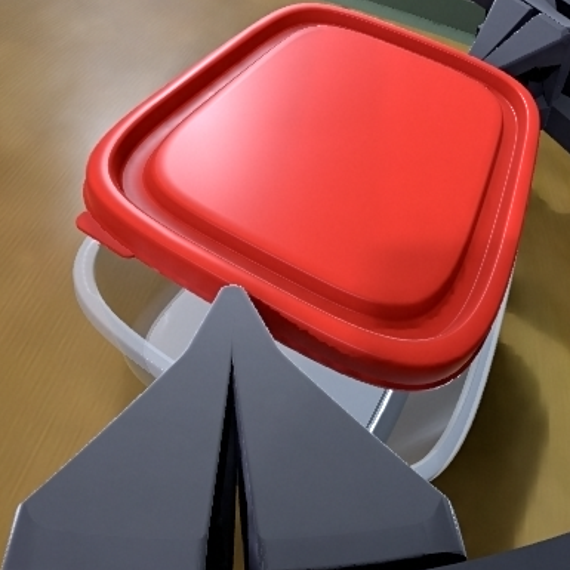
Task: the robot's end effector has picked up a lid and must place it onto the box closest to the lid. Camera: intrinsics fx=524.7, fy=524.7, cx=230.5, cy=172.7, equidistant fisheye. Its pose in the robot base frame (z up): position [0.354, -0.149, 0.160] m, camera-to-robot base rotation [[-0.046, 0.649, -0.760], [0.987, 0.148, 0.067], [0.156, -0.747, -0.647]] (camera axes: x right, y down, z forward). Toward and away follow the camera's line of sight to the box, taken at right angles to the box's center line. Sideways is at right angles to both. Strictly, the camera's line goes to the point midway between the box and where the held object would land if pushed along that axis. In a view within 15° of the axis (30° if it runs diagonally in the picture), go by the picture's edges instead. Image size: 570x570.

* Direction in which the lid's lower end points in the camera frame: [-0.07, 0.72, 0.69]
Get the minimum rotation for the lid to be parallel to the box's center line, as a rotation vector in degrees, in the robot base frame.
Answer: [-5, -3, 0]
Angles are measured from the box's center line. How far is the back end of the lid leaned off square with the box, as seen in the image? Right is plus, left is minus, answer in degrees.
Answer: -4°
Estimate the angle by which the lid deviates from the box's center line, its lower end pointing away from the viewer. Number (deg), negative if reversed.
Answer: 4
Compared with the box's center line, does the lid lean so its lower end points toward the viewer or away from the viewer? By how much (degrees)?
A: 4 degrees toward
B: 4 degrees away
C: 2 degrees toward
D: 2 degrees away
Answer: B
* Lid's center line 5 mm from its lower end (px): (355, 129)
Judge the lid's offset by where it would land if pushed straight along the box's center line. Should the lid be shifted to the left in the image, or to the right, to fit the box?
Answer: It should be shifted to the right.
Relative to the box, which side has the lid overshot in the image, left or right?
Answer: Left
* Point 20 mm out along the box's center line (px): (365, 176)
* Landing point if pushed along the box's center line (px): (337, 180)
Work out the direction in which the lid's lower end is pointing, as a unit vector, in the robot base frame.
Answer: [-0.05, 0.09, -1.00]
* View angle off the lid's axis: 53 degrees
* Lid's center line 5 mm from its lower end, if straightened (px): (356, 129)
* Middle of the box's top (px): (345, 223)
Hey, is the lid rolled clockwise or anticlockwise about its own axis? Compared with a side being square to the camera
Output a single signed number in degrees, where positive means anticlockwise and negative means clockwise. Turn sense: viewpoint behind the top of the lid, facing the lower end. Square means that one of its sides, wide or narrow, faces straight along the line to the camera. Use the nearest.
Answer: -13
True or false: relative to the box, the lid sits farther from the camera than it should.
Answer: True
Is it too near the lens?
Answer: No
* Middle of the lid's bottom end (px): (351, 141)
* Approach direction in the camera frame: [-0.16, 0.75, 0.65]
